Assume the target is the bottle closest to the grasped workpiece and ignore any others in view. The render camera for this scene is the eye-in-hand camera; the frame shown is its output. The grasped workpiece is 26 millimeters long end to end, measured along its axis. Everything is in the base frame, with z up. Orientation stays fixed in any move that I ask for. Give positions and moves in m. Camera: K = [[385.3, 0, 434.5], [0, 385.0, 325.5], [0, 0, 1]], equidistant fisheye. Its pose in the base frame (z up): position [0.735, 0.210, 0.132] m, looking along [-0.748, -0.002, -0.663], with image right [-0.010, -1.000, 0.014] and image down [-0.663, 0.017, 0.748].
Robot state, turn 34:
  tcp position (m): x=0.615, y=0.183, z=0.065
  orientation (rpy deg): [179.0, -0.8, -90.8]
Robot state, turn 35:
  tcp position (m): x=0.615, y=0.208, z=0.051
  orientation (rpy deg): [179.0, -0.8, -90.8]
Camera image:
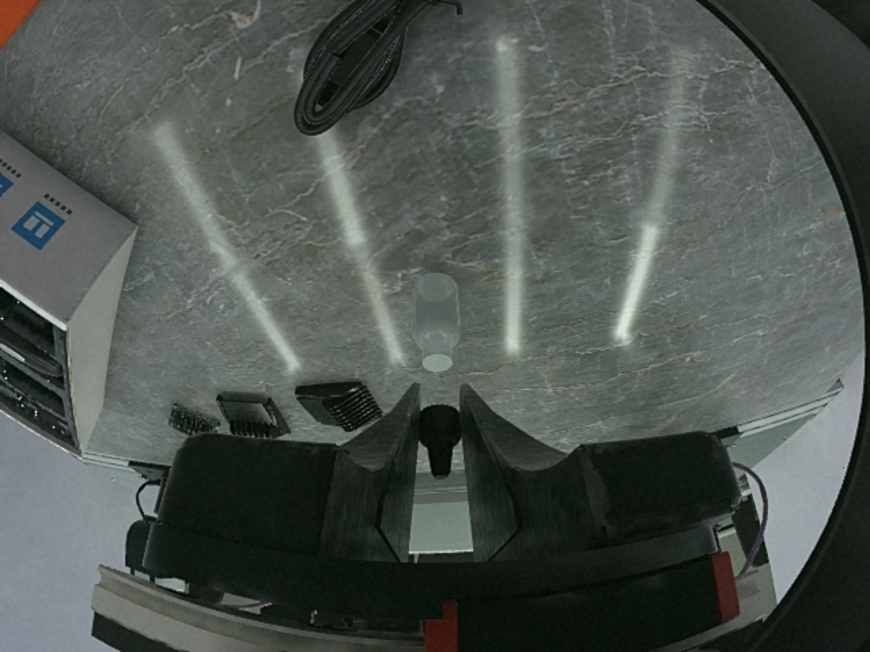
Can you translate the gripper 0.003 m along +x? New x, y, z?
x=0.618, y=0.208, z=0.051
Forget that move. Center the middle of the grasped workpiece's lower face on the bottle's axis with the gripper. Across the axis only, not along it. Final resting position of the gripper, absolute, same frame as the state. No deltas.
x=0.622, y=0.208, z=0.051
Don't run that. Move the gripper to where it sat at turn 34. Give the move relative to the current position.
x=0.000, y=-0.025, z=0.014
